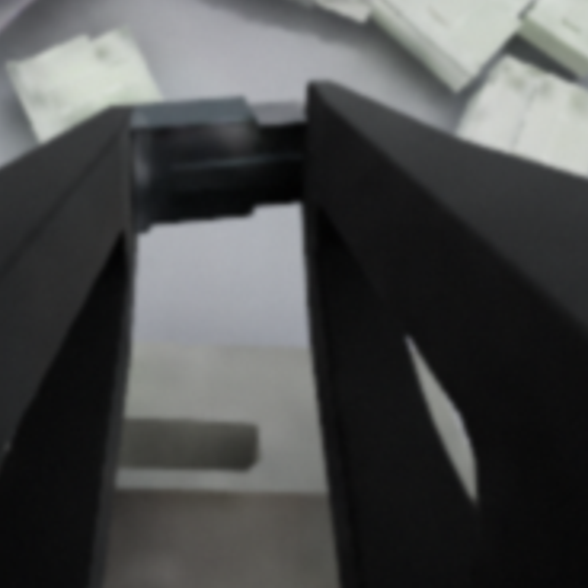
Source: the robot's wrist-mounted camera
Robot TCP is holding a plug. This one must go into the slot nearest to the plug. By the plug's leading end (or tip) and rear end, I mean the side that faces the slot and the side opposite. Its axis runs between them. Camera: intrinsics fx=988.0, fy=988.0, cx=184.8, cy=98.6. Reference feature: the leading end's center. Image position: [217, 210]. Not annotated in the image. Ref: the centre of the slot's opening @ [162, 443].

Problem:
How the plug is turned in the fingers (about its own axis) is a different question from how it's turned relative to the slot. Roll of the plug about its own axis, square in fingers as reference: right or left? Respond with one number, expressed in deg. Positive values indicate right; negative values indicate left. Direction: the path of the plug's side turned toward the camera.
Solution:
12

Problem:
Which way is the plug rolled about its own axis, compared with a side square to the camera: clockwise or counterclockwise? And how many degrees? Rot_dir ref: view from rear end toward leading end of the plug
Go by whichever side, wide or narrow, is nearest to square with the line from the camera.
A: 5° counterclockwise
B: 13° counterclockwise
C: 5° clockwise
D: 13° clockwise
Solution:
B

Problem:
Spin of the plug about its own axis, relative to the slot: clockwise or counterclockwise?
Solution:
Counterclockwise

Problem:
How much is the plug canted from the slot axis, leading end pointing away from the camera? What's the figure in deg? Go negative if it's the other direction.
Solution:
11

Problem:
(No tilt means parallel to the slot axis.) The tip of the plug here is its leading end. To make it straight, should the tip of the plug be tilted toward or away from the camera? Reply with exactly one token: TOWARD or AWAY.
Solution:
TOWARD

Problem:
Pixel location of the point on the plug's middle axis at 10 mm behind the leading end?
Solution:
[219, 127]

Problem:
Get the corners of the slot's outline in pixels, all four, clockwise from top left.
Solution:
[69, 416], [256, 421], [262, 472], [59, 466]

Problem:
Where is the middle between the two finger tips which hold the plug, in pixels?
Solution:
[219, 146]

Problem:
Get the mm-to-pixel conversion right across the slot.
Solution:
8.7

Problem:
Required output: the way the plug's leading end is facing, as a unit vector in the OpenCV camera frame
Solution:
[-0.01, 0.90, 0.43]

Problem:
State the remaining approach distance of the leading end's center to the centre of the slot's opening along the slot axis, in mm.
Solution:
28.5 mm

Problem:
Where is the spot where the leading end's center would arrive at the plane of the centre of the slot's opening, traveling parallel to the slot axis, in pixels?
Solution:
[208, 444]

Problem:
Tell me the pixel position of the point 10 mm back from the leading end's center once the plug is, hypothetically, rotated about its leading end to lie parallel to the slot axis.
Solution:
[221, 120]

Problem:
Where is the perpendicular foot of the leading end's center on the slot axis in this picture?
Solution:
[168, 209]

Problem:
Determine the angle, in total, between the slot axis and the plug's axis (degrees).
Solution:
11
